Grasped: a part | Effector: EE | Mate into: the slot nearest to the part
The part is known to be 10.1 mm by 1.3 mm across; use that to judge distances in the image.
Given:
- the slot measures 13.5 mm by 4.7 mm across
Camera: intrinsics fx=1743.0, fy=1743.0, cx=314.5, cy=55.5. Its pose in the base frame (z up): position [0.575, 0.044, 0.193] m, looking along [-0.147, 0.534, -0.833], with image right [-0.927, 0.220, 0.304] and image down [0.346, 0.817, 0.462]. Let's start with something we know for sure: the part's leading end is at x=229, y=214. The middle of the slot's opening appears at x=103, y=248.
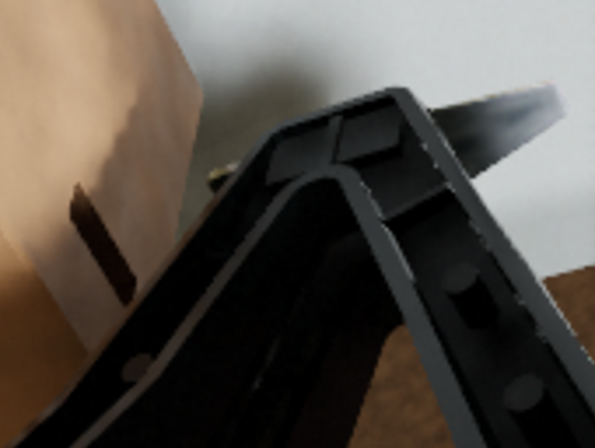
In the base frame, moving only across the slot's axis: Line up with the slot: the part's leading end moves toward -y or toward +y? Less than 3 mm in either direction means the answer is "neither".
neither
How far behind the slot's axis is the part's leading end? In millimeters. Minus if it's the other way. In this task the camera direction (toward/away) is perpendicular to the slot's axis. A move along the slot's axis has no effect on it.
-1.6
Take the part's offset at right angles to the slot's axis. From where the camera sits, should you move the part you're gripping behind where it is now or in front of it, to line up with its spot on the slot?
Behind
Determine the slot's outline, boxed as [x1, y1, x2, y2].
[67, 179, 137, 316]
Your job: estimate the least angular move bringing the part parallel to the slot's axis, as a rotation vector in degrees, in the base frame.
[-2, 3, -4]
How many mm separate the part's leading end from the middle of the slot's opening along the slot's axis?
13.4 mm
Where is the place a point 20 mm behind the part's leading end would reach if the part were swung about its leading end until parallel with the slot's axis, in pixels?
x=442, y=165
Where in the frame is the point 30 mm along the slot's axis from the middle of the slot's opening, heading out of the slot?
x=411, y=179
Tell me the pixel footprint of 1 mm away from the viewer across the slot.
4.5
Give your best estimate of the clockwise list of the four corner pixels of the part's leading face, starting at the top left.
x=205, y=172, x=254, y=245, x=253, y=255, x=204, y=182
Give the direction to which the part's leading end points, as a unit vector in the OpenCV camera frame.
[-0.91, 0.32, 0.27]
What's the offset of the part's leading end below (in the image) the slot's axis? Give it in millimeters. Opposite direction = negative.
-0.5
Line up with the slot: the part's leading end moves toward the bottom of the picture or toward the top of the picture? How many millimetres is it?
0.5 mm down
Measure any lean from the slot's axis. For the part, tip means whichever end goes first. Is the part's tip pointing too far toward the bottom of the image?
Yes
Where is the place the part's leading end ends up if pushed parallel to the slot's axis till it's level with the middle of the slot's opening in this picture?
x=95, y=244
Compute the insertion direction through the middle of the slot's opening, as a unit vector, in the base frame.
[0.90, 0.13, -0.40]
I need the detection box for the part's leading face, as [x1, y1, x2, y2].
[204, 172, 254, 255]
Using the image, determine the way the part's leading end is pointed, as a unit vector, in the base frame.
[0.91, 0.21, -0.35]
